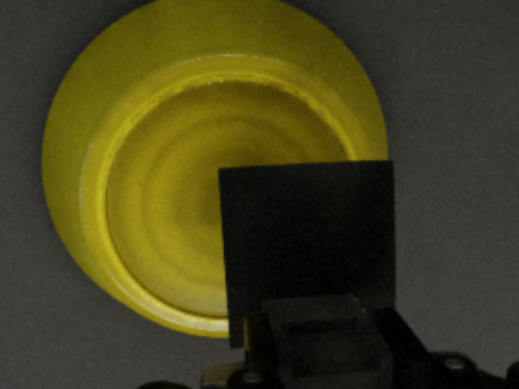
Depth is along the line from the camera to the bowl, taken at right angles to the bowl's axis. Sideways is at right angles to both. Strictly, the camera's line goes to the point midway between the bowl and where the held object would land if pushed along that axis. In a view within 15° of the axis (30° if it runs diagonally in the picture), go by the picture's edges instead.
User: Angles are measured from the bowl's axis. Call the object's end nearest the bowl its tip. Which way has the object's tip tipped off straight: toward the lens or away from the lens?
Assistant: Away from the lens, by 8°.

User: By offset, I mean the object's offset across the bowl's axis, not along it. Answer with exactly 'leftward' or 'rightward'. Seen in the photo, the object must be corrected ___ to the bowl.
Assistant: leftward

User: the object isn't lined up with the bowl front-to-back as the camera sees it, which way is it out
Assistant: back, away from the camera

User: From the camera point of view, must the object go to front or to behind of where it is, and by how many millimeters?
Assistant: To front, 13 mm
